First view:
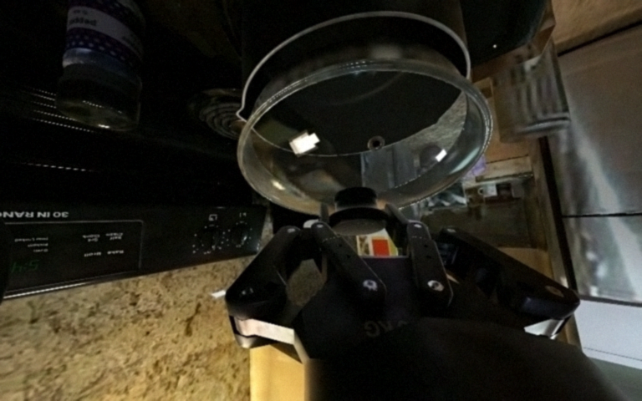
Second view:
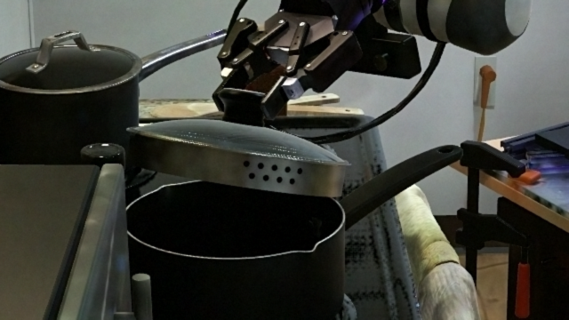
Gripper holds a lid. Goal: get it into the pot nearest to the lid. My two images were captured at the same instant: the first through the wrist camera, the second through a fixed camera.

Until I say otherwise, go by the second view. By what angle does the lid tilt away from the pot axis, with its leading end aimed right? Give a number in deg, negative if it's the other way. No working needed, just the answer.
-10
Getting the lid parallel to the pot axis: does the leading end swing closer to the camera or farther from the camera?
Farther
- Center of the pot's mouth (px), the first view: (347, 119)
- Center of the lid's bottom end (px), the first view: (351, 153)
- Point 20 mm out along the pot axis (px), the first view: (348, 138)
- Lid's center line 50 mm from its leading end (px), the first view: (355, 197)
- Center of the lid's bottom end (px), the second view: (234, 178)
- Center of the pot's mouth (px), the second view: (233, 216)
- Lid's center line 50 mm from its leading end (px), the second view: (242, 124)
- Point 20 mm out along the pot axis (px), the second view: (233, 195)
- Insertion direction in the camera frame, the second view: [0.00, 0.94, 0.33]
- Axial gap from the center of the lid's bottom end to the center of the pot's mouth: 36.5 mm
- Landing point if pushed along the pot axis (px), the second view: (234, 216)
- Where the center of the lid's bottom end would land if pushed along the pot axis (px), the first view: (348, 119)
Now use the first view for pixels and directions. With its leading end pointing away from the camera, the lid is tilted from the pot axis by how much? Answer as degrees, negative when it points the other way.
19
